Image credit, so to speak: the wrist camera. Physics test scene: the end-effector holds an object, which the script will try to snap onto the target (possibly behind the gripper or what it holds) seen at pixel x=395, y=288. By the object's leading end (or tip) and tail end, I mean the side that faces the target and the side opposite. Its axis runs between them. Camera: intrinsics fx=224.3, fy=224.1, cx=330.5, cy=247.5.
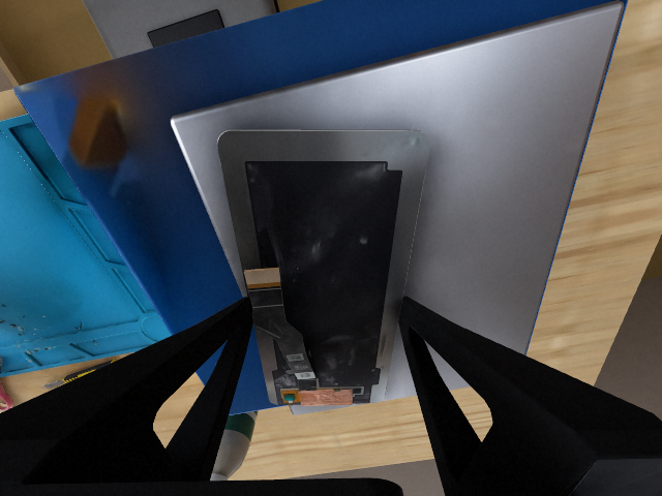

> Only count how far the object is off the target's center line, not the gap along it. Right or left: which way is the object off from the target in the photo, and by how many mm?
Left, 36.0 mm

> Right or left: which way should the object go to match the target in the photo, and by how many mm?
Right, 36.0 mm

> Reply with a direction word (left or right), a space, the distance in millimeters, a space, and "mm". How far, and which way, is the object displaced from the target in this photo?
left 36.0 mm

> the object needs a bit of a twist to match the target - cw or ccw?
ccw

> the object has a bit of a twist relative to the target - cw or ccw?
cw
